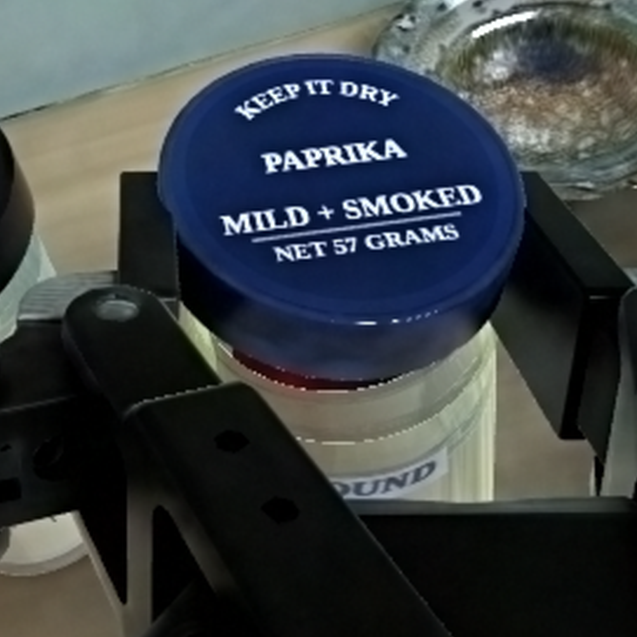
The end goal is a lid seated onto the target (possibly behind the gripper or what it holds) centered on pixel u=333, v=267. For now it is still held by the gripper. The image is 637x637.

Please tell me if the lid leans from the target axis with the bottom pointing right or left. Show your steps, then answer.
Bottom at x=328, y=230
10 mm back along its center line: x=337, y=184
If it were straight, that would be at x=322, y=185
The difference has a component of 15.6 px right
At about 7.26 px/mm, that's 15.6 / 7.26 = 2.1 mm
Its rear end leans asin(2.1 / 10) = 12° that way, so its bottom points left
=> left
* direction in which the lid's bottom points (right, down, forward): [-0.01, 0.69, 0.72]
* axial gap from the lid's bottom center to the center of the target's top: 7.7 mm
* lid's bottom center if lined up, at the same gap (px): x=328, y=235
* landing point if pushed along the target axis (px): x=333, y=262
